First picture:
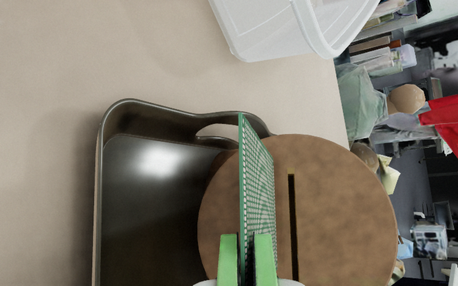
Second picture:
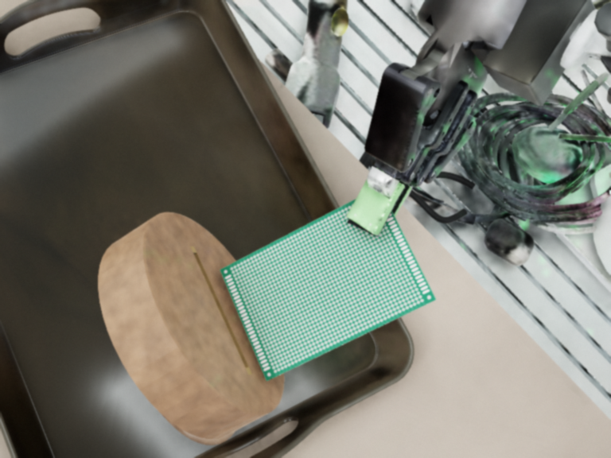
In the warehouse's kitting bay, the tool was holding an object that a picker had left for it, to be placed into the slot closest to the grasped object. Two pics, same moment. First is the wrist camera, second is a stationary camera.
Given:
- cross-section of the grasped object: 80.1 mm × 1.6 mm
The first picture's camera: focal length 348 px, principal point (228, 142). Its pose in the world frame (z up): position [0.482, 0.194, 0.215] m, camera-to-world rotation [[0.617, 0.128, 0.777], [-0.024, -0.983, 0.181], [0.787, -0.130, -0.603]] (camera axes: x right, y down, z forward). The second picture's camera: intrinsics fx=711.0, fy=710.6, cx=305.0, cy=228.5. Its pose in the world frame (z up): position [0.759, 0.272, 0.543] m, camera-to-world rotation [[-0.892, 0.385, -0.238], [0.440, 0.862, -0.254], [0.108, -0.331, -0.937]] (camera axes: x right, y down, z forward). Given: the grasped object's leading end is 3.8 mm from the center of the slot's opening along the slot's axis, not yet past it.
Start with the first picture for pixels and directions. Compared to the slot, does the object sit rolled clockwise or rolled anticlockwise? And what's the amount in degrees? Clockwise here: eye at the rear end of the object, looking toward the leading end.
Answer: 0°

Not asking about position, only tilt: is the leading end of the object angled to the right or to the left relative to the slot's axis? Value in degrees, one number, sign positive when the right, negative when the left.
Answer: 5

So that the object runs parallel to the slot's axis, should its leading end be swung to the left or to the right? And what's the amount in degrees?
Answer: left, 5°

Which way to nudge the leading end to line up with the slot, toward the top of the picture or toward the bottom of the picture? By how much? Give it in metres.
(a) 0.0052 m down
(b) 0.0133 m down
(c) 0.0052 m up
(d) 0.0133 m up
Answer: b

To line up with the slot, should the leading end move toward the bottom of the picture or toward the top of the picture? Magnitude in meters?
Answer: down, 0.0133 m

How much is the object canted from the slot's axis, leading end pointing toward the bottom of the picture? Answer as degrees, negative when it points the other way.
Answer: 2

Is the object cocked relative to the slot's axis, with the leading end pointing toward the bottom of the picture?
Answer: yes
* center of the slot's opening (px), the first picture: (293, 230)
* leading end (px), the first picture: (274, 212)
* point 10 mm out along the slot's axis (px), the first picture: (294, 231)
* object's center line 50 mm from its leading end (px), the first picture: (265, 210)
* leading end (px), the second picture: (243, 324)
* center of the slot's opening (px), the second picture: (220, 308)
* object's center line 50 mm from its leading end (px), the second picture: (309, 291)
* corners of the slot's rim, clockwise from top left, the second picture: (193, 252), (196, 252), (248, 367), (245, 367)
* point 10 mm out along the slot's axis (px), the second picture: (232, 301)
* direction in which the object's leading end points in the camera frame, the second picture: [-0.87, 0.45, 0.18]
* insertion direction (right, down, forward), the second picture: [-0.83, 0.50, 0.26]
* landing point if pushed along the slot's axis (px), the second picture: (238, 326)
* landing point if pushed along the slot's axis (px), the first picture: (274, 211)
